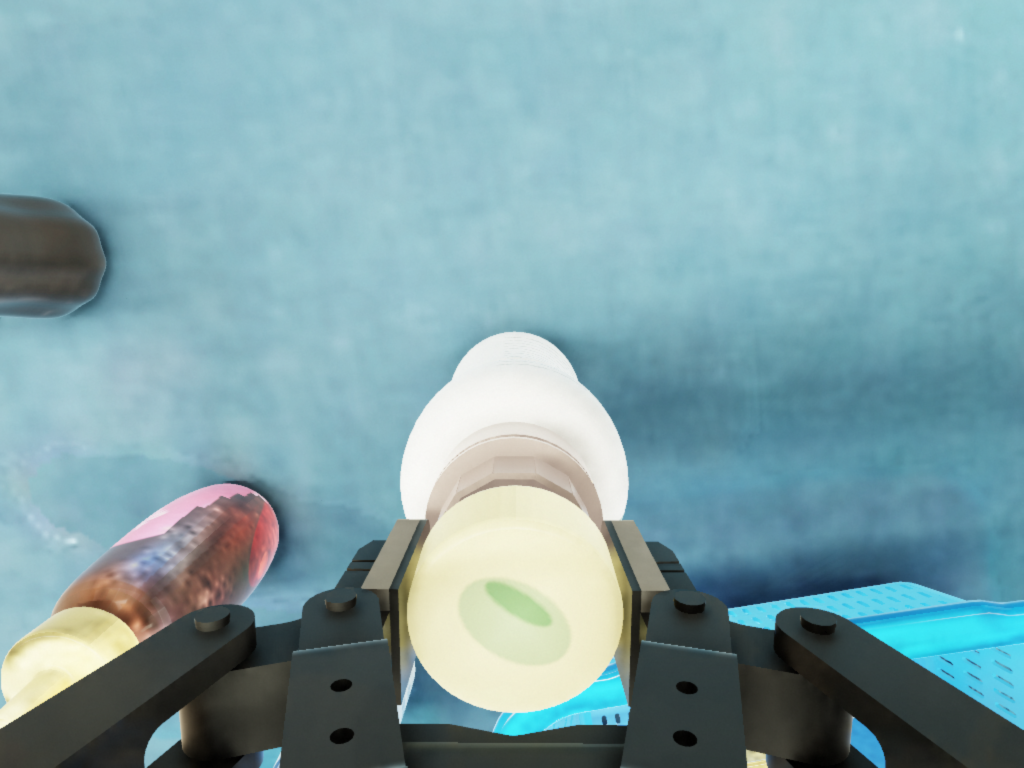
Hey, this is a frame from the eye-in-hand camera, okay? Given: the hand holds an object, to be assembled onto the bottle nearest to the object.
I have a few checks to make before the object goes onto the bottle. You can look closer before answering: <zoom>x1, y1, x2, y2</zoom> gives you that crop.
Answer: <zoom>340, 408, 700, 768</zoom>
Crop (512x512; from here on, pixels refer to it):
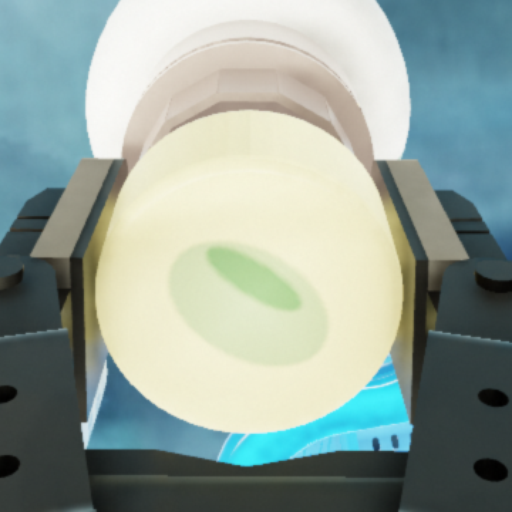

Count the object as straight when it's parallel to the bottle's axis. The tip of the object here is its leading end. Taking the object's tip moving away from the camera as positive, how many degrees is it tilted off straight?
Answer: -5°

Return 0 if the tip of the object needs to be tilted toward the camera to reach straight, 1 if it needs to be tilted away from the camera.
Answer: 1

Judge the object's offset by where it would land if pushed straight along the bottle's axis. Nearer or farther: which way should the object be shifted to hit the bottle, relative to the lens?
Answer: Nearer

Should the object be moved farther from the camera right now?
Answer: No

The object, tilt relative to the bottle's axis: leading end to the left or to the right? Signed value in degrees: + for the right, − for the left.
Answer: 0
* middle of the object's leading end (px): [249, 235]
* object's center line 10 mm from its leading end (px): [248, 271]
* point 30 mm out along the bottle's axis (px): [247, 299]
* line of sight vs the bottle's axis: 22°
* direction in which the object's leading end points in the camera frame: [0.01, -0.22, 0.97]
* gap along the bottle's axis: 2.5 mm
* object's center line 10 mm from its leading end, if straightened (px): [249, 265]
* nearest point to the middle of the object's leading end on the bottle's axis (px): [248, 207]
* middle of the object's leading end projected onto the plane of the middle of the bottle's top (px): [249, 228]
